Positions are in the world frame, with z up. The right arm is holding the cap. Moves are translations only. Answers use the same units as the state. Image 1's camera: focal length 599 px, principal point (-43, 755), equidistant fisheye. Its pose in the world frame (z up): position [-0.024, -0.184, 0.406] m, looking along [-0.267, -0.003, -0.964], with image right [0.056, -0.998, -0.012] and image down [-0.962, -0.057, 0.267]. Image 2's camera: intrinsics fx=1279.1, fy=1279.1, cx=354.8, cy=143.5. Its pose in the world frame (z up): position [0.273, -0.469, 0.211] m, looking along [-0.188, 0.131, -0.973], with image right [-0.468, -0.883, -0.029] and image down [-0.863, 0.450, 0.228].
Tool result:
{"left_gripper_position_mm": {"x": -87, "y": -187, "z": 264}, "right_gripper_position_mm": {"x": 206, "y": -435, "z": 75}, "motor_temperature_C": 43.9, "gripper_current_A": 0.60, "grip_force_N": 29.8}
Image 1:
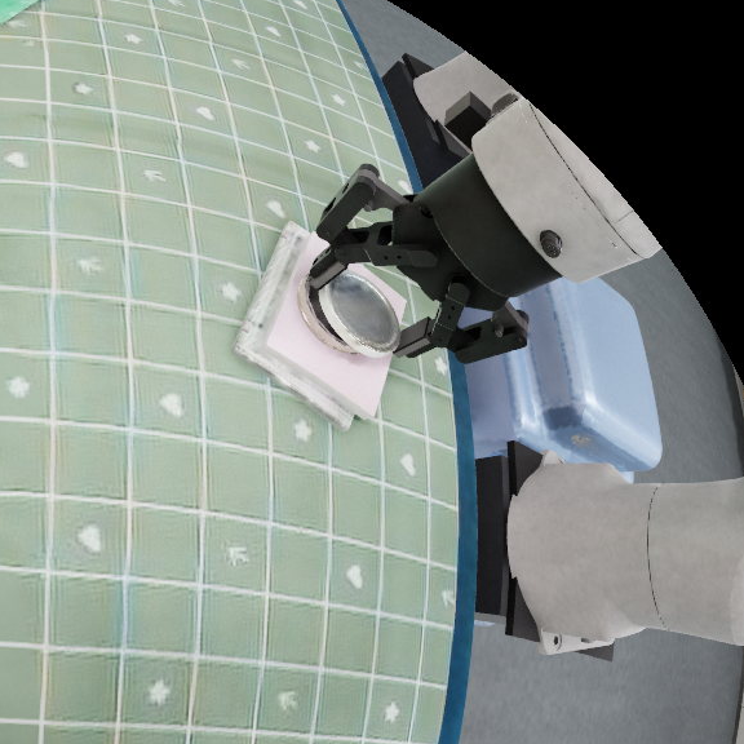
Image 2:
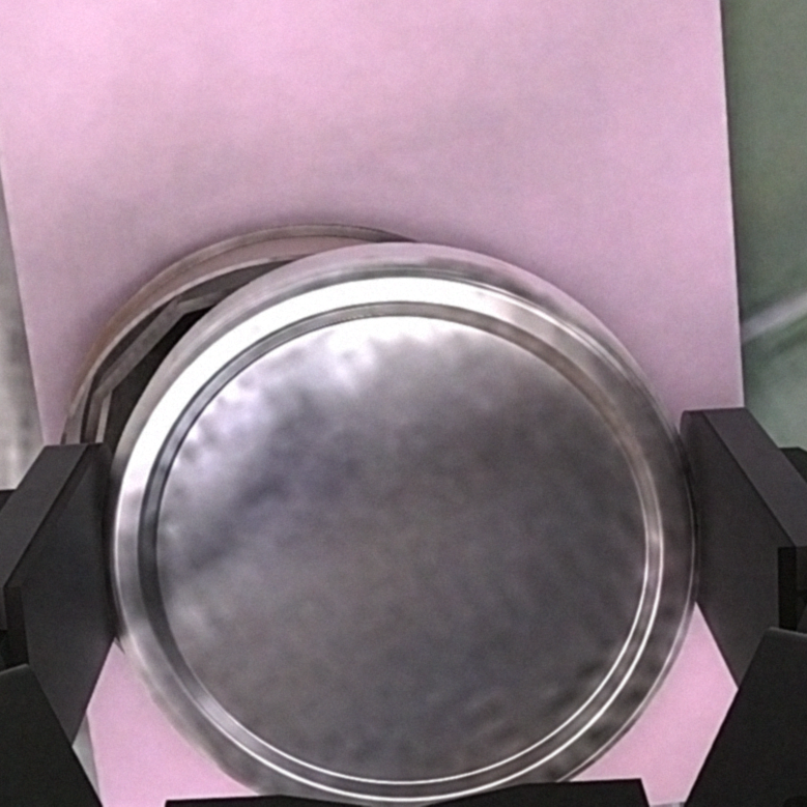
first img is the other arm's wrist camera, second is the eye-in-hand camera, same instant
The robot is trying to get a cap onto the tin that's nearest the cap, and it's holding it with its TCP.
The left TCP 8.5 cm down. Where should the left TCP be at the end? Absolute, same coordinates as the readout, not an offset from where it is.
{"x": -87, "y": -187, "z": 179}
